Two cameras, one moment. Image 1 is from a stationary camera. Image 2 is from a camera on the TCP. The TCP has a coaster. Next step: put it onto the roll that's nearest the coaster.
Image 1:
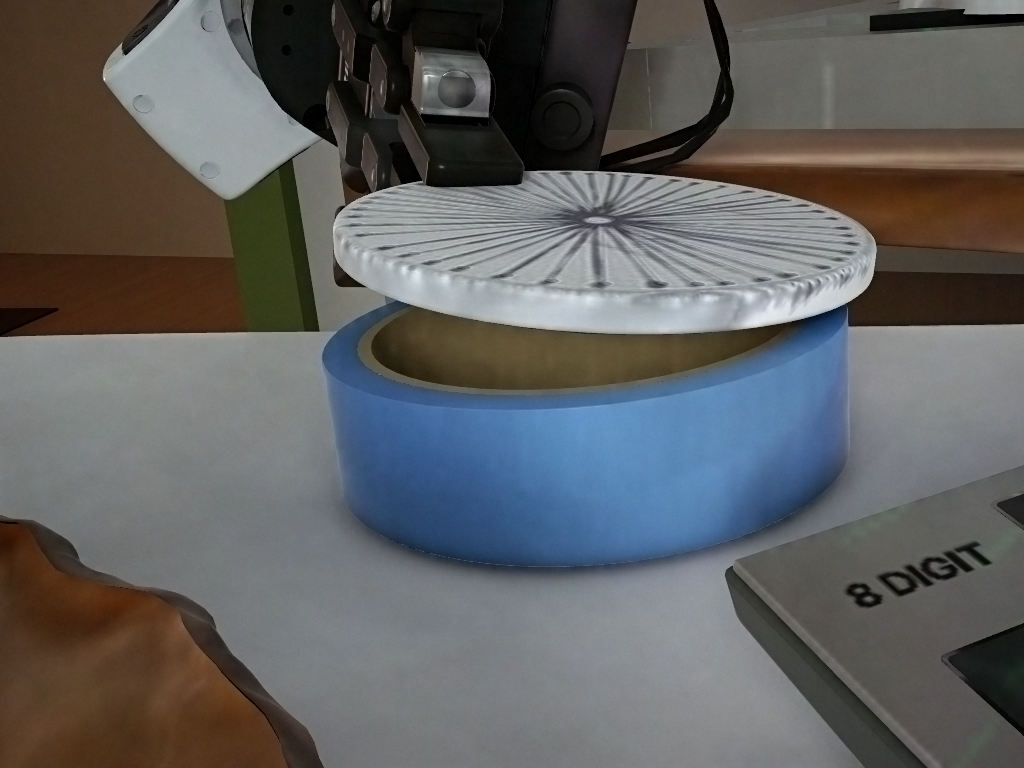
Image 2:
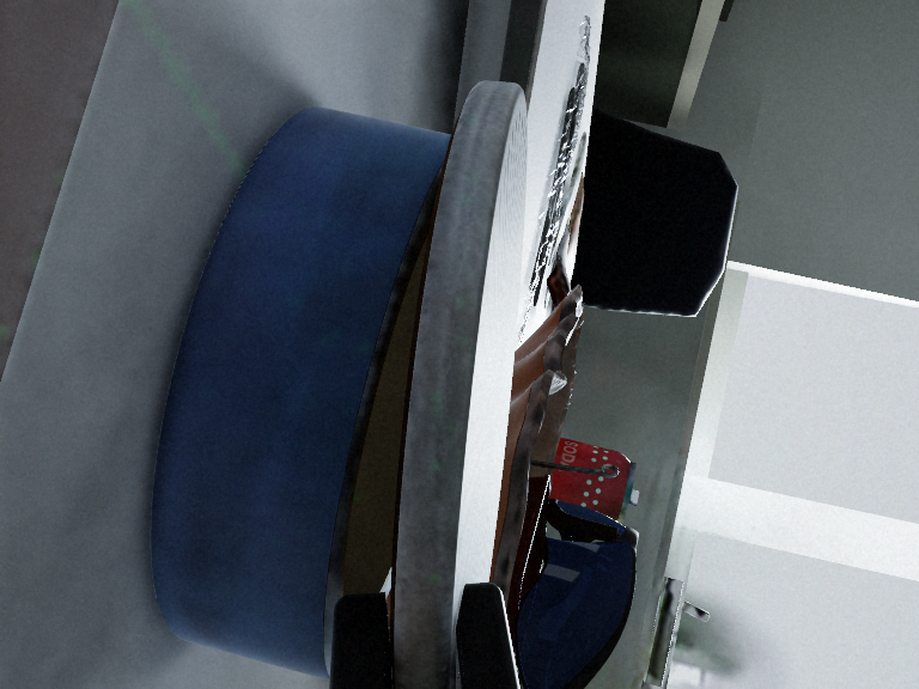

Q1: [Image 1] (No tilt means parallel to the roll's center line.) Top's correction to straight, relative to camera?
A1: 2° away from the camera.
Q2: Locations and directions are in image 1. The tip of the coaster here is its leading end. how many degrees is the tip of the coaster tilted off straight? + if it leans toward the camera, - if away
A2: -2°
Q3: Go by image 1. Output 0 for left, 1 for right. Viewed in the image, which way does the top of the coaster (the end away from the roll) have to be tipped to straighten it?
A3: 0
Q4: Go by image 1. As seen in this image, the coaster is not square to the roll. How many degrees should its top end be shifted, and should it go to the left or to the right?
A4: 7 degrees, to the left
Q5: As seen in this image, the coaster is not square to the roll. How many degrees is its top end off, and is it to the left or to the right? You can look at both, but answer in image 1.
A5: 7 degrees, to the right
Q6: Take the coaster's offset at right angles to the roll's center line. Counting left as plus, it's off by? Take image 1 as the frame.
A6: -4.6 mm
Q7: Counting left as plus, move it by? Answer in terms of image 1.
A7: 4.6 mm
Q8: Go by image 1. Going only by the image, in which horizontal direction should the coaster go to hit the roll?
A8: Leftward
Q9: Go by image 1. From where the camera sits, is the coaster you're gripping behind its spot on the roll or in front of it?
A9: Behind
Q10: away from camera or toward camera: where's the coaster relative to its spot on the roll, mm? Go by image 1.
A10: away from camera, 15.5 mm
